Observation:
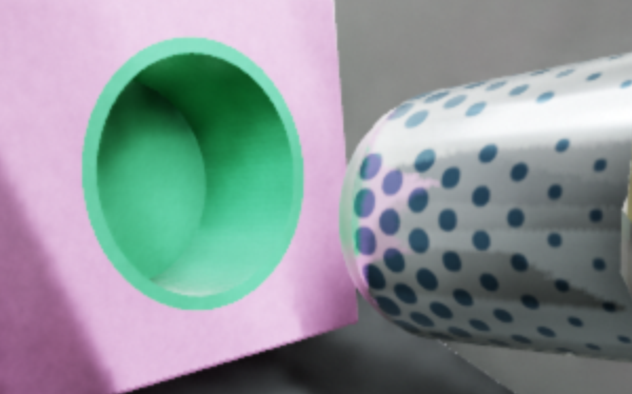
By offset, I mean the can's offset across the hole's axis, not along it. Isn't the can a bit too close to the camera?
No
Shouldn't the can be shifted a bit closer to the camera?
Yes
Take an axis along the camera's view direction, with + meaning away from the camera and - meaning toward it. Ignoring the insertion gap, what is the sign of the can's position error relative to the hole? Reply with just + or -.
+
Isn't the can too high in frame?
No
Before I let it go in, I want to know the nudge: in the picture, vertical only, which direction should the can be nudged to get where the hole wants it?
Up
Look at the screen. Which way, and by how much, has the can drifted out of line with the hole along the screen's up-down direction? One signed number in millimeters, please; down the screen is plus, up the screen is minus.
+11 mm
